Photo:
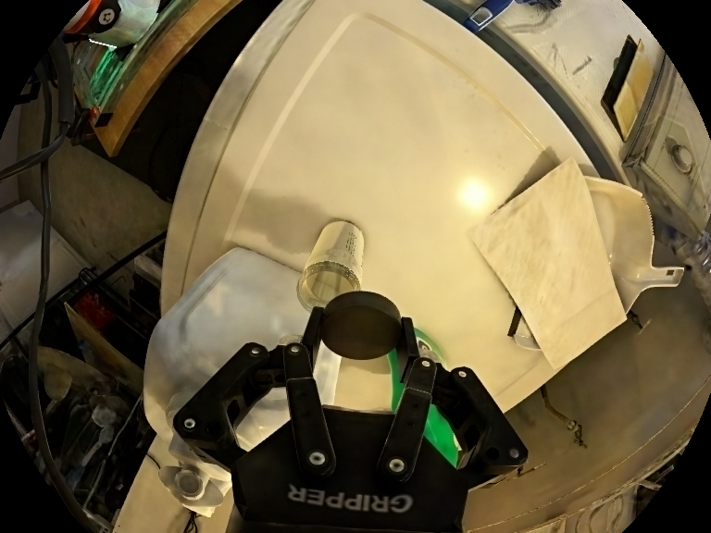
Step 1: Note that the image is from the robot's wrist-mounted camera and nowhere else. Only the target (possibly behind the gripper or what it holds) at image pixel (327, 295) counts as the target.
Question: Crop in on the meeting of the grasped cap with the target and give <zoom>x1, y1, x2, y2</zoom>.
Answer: <zoom>250, 190, 480, 420</zoom>
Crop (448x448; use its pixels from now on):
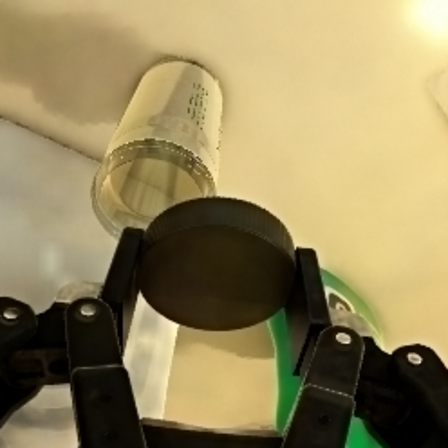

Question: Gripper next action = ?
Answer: Swing the grasped cap's tail end 5° nearer to the camera, pivoting on its leading end. Move the grasped cap 25 mm to the left and 3 mm nearer to the camera. Then slide it straight on.
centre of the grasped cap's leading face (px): [217, 256]
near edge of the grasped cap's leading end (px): [230, 196]
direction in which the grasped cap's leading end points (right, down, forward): [0.04, -0.54, 0.84]
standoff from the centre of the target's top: 19 mm
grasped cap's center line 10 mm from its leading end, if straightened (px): [216, 276]
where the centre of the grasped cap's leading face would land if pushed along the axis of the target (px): [219, 222]
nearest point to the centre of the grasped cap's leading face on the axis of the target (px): [143, 238]
